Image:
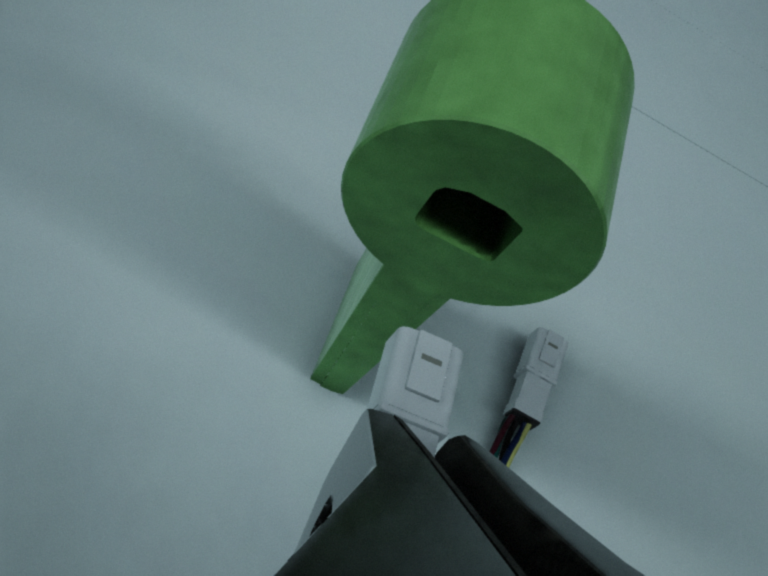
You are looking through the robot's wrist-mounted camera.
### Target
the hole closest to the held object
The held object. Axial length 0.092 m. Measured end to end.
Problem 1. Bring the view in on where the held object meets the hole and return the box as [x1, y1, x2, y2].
[260, 80, 640, 460]
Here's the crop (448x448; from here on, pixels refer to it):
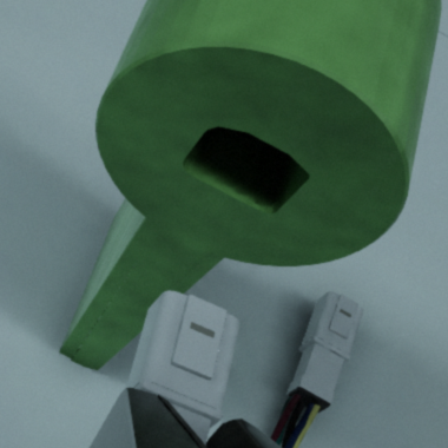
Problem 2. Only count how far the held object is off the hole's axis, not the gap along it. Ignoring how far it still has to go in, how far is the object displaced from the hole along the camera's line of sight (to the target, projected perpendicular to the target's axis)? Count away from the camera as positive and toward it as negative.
-2.0 mm
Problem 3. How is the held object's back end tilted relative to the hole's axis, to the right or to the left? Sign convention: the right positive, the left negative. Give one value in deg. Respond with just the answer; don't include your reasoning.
1
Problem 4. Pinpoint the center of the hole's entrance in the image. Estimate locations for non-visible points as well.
(245, 169)
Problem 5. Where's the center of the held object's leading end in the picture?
(195, 314)
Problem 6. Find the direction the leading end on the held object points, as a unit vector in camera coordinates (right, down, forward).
[0.27, -0.77, 0.57]
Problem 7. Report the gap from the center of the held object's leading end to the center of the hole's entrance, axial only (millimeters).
27.4
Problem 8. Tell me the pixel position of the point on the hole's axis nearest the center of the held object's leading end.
(196, 323)
